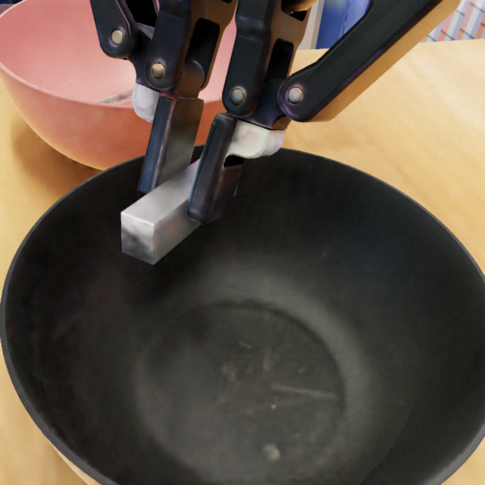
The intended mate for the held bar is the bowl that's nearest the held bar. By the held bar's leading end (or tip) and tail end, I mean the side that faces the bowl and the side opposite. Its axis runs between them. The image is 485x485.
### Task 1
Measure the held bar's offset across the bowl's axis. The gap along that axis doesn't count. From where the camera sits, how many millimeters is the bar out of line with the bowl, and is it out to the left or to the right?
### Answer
28.7 mm, to the left

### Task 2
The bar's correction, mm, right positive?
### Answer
28.7 mm

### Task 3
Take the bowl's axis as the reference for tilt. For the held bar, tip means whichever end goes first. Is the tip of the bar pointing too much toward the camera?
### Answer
Yes

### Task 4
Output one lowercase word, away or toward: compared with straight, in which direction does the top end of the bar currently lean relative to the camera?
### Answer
away

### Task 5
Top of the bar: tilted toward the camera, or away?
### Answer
Away

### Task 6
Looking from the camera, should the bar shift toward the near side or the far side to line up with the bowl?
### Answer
Near side

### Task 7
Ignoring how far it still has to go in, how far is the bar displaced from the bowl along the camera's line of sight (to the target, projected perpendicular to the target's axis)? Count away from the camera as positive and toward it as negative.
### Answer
+22.0 mm
